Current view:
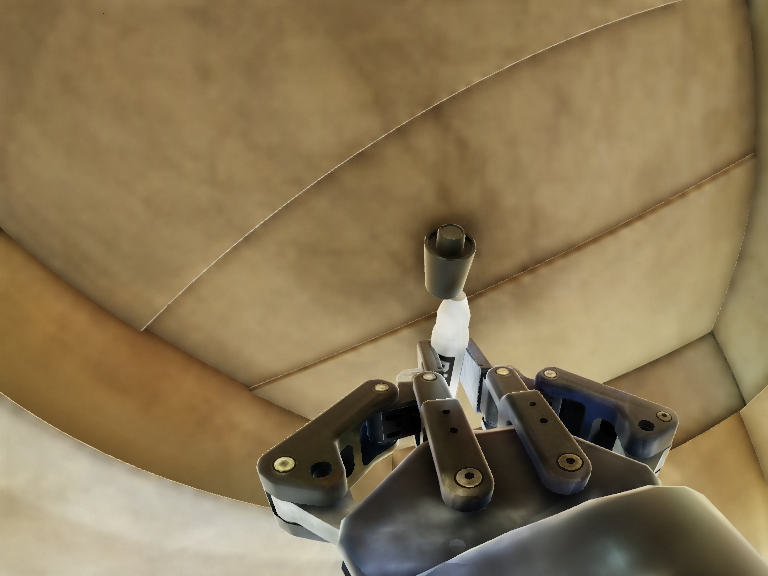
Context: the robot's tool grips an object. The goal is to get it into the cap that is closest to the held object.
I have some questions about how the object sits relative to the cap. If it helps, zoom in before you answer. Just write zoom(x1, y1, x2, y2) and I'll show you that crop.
zoom(420, 250, 540, 370)
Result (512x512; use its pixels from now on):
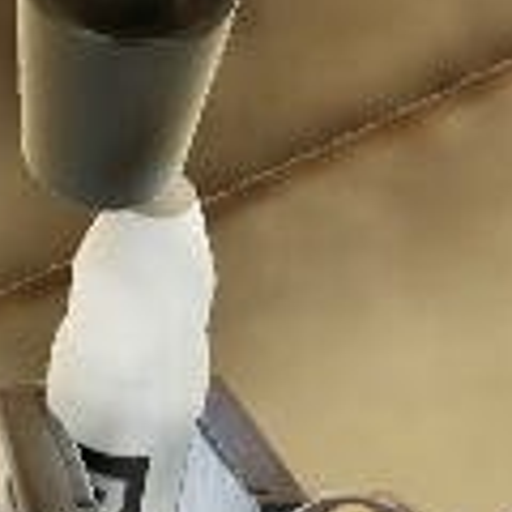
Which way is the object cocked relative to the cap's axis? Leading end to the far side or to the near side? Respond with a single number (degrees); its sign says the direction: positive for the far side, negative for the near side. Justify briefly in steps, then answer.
Leading end at (155, 192)
30 mm back along its center line: (123, 407)
If it were straight, that would be at (118, 369)
The difference has a component of 39.0 px to the near side
At about 7.35 px/mm, that's 39.0 / 7.35 = 5.3 mm
Its rear end leans asin(5.3 / 30) = 10° that way, so its leading end points to the far side
Answer: +10
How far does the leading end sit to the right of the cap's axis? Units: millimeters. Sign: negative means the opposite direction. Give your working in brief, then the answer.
Leading end at (155, 192), cap at (102, 151)
Gap along the axis ≈ 4.2 mm
Pushed straight in, it lands at (161, 163)
Its miss has a component of 60.2 px right
Scale that way ≈ 10.48 px/mm
Offset = 60.2 / 10.48 = 5.7 mm
Answer: +5.7
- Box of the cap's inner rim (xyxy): [25, 97, 178, 209]
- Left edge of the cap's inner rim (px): (27, 138)
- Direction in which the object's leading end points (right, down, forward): [-0.02, -0.80, -0.60]
